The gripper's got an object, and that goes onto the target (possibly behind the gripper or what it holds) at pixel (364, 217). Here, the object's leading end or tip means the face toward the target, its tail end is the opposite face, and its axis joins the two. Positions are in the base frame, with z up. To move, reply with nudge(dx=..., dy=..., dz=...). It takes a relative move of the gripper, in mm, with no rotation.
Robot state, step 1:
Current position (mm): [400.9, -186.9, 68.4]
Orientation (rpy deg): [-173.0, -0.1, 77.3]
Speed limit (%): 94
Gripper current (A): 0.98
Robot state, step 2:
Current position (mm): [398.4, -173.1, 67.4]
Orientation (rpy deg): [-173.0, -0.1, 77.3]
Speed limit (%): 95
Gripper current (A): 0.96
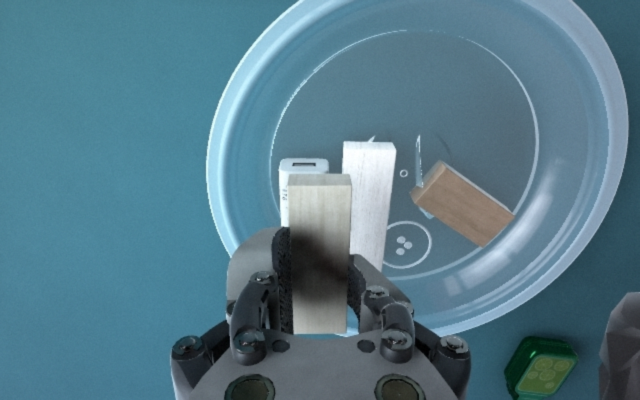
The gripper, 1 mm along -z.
nudge(dx=0.0, dy=0.0, dz=-1.0)
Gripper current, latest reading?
0.96 A
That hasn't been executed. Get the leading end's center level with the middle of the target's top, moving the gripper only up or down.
nudge(dx=0.0, dy=0.0, dz=-37.9)
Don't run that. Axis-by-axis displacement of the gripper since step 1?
[-2.5, 13.8, -1.0]
